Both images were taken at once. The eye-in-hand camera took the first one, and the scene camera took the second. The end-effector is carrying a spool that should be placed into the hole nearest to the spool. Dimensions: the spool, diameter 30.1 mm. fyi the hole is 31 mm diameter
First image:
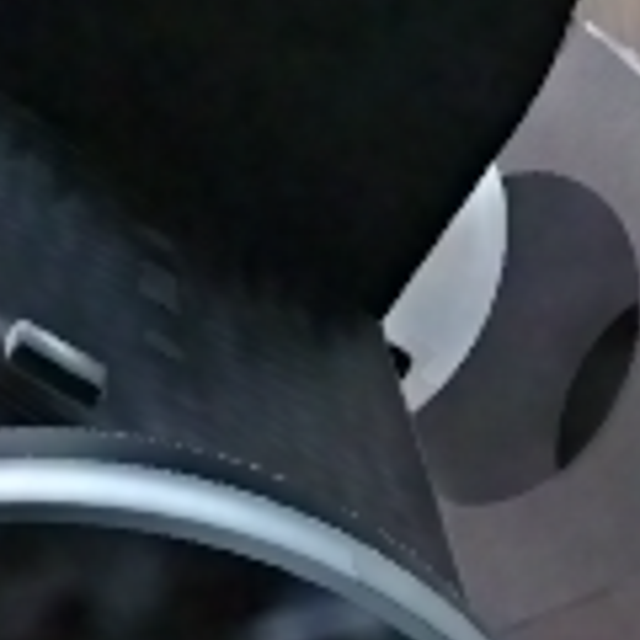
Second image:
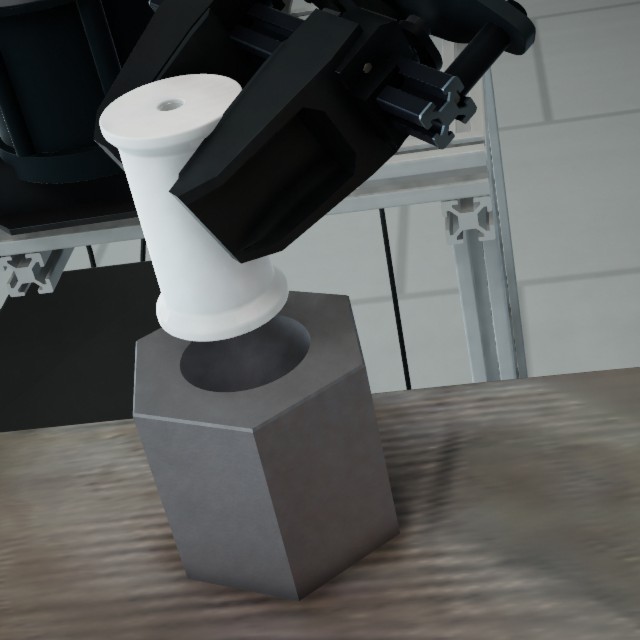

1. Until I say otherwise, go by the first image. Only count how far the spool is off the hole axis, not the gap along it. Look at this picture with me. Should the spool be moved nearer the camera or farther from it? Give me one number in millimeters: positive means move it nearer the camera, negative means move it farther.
+2.3 mm
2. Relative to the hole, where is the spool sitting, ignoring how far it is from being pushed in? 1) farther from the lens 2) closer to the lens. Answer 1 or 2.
1
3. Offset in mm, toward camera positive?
-2.3 mm
